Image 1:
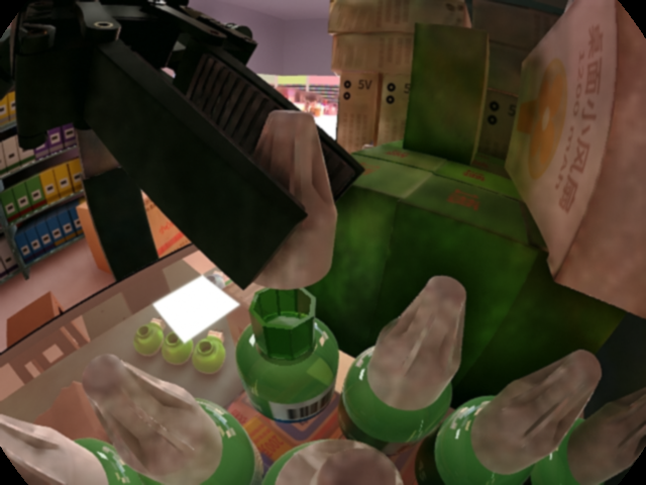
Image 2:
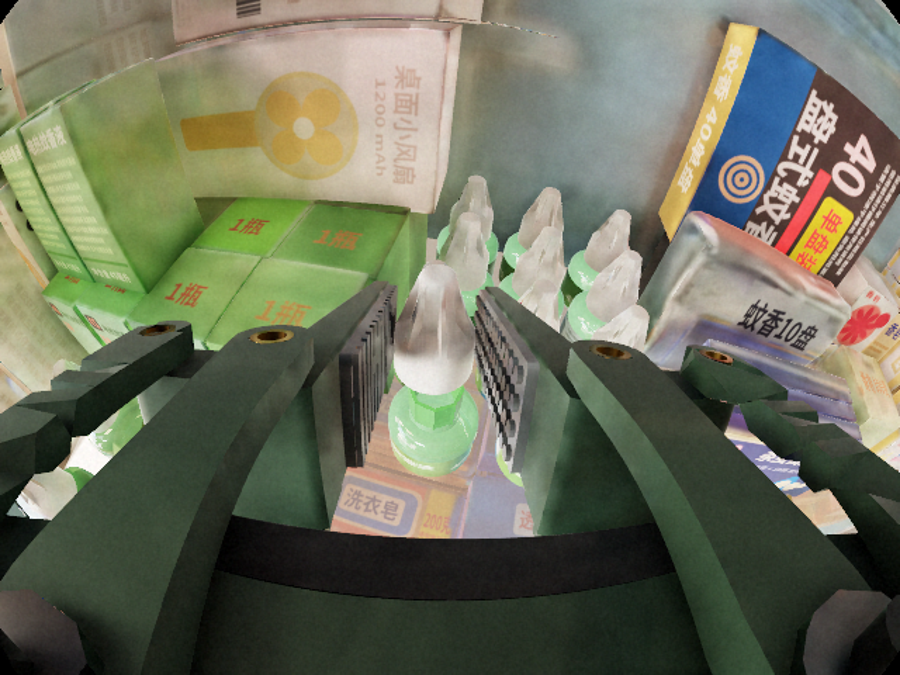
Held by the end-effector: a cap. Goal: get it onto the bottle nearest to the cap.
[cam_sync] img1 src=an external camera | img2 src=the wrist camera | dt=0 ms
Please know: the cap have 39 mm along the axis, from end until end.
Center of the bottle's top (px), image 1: [282, 304]
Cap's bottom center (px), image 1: [283, 257]
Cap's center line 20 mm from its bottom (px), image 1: [286, 190]
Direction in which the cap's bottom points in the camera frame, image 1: [-0.11, 0.84, 0.53]
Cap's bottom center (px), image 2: [433, 362]
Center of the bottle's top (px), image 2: [436, 386]
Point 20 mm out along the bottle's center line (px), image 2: [439, 357]
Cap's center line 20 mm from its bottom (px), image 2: [435, 322]
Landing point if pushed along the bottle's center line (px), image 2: [431, 386]
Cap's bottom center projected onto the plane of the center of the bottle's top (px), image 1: [285, 300]
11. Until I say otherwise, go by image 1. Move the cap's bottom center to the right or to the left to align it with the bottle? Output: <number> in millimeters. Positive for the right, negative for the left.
-1.2
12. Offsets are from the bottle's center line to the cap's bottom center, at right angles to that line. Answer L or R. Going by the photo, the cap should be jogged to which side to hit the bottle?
L
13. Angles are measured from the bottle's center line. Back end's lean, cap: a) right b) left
a
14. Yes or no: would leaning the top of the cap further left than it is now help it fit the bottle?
yes
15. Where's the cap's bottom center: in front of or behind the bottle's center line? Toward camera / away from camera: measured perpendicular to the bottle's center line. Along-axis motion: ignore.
Behind
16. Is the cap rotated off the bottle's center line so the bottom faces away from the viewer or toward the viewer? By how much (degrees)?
2 degrees away
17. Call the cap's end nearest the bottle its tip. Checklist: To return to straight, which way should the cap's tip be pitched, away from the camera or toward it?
The tip should be pitched 2° toward the camera.
